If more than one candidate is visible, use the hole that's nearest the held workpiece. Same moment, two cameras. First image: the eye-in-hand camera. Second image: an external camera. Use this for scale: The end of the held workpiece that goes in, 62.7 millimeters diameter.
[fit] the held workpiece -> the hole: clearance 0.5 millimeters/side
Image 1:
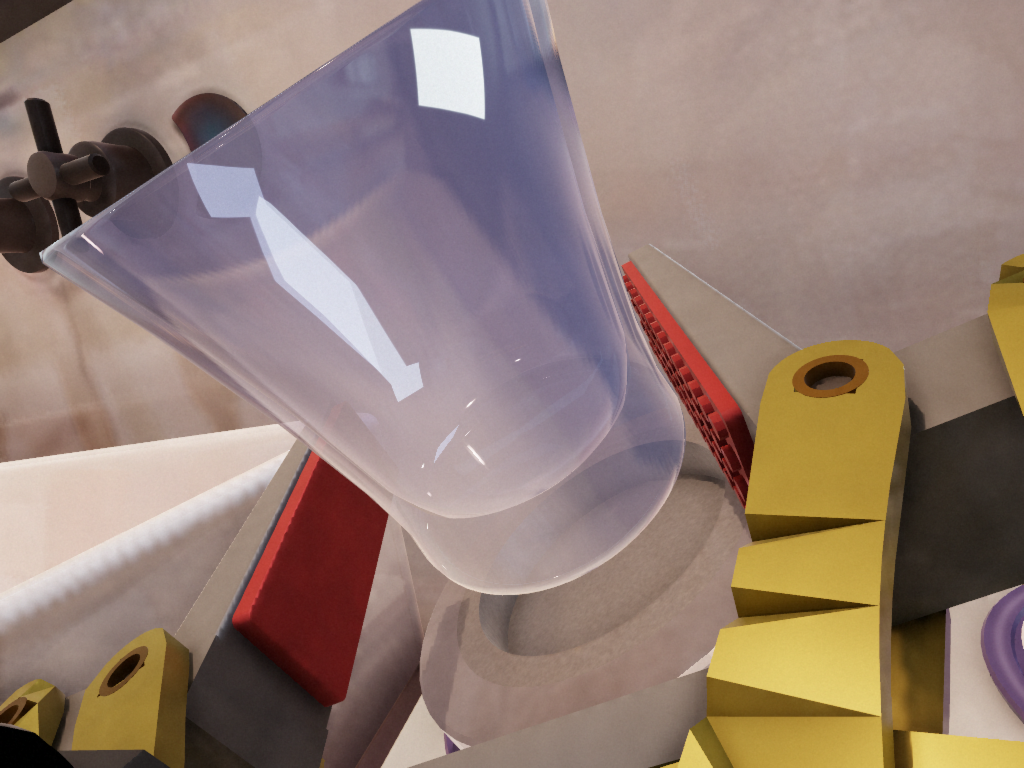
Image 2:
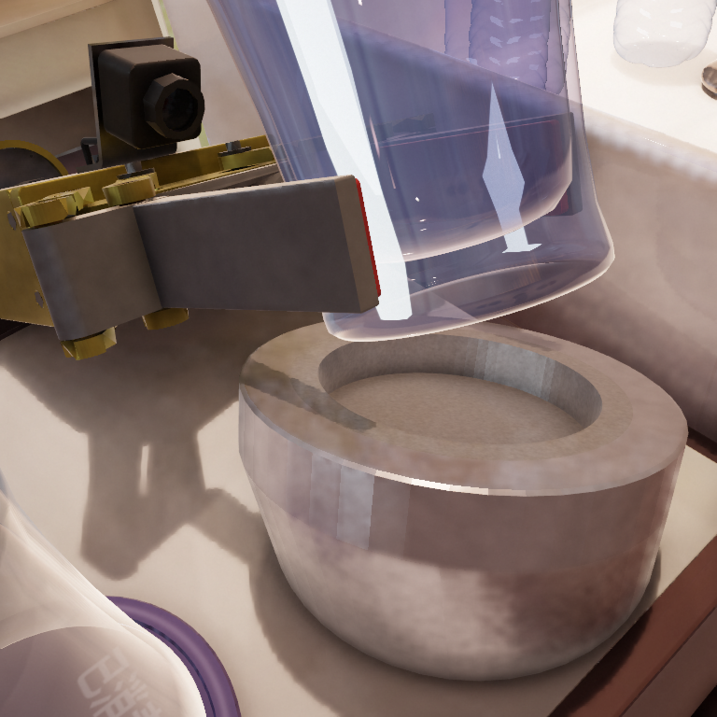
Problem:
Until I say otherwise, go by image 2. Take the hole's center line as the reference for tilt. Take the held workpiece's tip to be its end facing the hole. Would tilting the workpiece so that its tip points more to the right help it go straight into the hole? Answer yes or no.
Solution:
no
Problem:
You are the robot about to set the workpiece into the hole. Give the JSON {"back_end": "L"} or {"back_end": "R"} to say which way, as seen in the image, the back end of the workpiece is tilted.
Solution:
{"back_end": "L"}
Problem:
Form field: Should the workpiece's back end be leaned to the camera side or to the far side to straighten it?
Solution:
The back end should be leaned 4° to the camera side.
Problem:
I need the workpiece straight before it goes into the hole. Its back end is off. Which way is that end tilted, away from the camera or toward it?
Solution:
Away from the camera.
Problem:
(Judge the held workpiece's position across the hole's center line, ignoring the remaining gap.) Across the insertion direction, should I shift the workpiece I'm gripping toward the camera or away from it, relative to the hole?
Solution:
I should shift it away from the camera.
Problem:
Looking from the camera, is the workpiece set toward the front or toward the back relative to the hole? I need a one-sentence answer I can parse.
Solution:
It is set toward the front.
